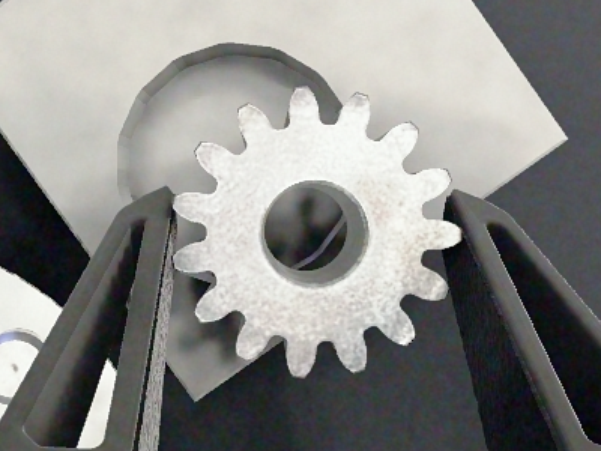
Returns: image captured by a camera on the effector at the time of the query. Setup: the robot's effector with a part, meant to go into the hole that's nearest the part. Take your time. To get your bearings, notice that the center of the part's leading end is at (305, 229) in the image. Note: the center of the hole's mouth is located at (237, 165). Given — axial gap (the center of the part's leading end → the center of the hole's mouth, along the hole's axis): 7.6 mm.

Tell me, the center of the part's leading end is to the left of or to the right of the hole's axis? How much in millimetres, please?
12 mm right
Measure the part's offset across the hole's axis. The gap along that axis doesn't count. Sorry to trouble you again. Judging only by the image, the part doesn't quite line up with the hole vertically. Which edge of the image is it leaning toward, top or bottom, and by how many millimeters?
Bottom, 12 mm
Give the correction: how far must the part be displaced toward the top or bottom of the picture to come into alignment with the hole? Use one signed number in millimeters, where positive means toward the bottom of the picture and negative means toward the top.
-12 mm
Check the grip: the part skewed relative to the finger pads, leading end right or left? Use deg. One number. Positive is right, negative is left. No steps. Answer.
0.2
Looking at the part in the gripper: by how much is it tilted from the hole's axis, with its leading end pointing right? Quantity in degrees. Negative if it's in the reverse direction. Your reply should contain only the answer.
-0.7
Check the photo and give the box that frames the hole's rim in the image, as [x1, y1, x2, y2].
[117, 44, 357, 286]
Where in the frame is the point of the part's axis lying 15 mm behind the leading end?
(310, 231)
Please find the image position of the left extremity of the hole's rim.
(115, 165)
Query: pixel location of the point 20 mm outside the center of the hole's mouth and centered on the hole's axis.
(231, 158)
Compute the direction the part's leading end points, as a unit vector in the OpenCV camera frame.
[0.01, -0.04, 1.00]
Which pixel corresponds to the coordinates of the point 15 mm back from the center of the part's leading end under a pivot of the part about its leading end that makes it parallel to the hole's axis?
(309, 232)
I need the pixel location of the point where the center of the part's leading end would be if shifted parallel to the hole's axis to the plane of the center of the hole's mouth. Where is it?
(303, 228)
